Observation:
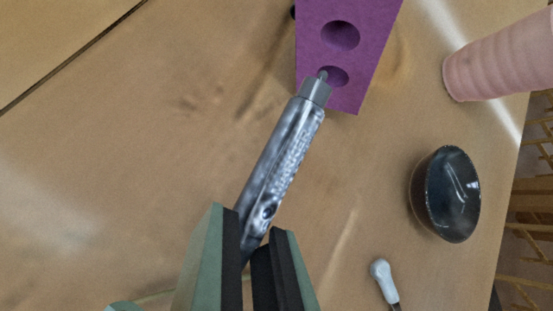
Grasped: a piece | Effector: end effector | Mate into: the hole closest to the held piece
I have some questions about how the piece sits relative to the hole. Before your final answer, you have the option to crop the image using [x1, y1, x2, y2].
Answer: [180, 0, 490, 310]
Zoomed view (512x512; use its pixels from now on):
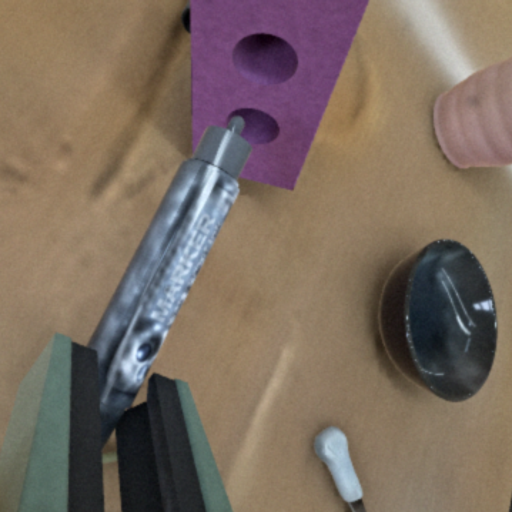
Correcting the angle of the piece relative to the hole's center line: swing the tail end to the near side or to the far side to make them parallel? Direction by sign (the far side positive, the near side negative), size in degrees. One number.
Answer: -16
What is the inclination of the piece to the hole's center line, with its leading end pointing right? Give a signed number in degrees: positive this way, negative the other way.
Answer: +8
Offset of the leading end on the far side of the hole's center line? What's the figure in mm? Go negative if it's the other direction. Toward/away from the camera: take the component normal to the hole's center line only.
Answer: -6
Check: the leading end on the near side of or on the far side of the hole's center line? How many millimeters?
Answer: 6 mm to the near side
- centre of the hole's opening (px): (264, 60)
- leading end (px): (240, 117)
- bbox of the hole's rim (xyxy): [232, 33, 297, 85]
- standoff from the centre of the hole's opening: 28 mm
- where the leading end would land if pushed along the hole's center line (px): (264, 45)
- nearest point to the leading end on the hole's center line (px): (241, 130)
